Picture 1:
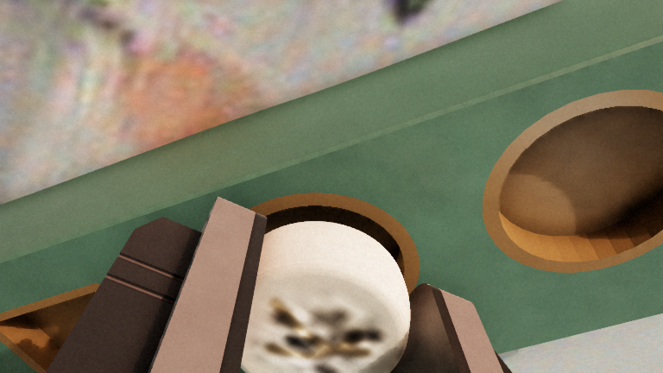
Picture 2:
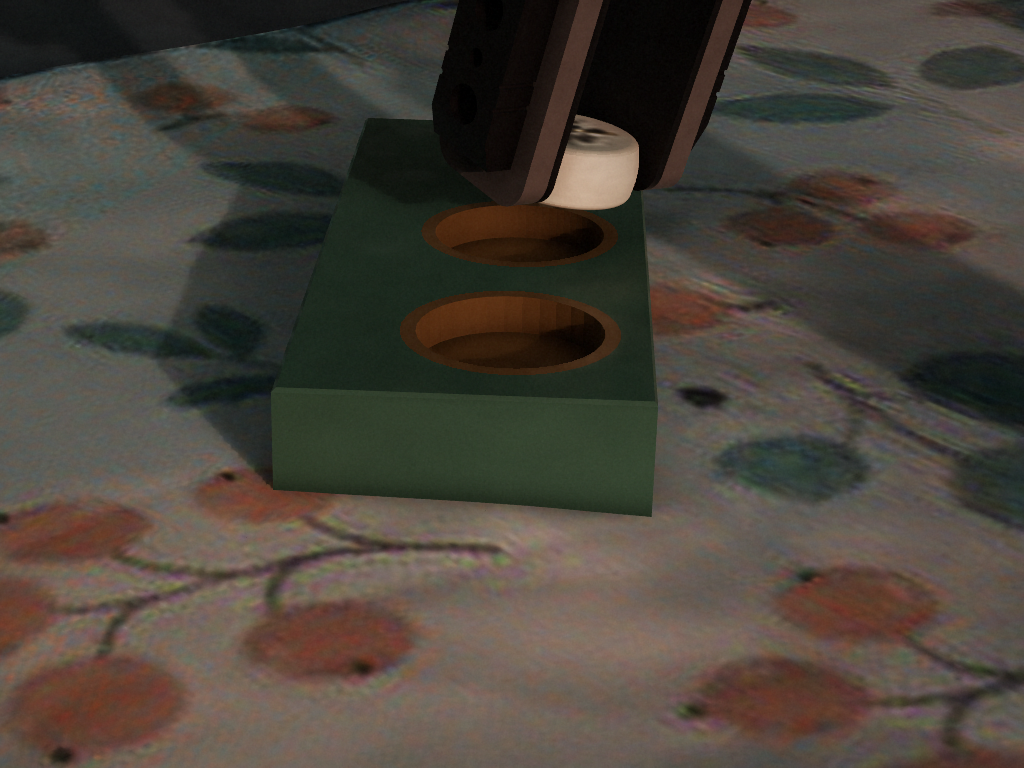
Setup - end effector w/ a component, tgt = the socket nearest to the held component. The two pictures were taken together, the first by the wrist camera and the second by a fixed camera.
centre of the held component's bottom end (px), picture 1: (318, 287)
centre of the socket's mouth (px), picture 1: (314, 274)
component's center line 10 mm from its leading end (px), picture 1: (314, 339)
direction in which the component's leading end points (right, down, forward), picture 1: [0.04, -0.52, 0.85]
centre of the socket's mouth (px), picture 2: (519, 232)
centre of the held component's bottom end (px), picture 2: (559, 187)
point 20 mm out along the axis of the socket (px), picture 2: (523, 119)
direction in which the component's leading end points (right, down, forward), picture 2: [-0.16, 0.91, 0.38]
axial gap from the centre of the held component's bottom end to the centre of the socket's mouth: 9.3 mm
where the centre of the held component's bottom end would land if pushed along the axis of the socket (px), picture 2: (557, 240)
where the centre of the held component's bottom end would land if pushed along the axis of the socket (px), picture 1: (318, 242)
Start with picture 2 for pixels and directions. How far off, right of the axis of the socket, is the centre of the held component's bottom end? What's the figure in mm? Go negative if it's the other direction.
6.4
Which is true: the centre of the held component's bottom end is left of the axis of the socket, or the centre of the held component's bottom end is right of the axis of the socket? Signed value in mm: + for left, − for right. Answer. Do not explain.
-6.4
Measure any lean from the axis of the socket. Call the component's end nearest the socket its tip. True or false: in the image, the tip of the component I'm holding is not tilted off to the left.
False
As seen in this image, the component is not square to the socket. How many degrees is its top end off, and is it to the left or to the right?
8 degrees, to the right
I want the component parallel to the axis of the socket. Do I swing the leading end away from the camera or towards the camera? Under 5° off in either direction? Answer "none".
none
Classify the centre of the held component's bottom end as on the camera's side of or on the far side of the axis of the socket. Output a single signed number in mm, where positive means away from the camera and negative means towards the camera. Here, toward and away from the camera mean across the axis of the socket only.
-3.3
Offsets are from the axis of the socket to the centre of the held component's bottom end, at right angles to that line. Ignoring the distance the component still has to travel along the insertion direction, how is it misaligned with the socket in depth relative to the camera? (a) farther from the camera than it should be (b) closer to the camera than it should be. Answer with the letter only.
b
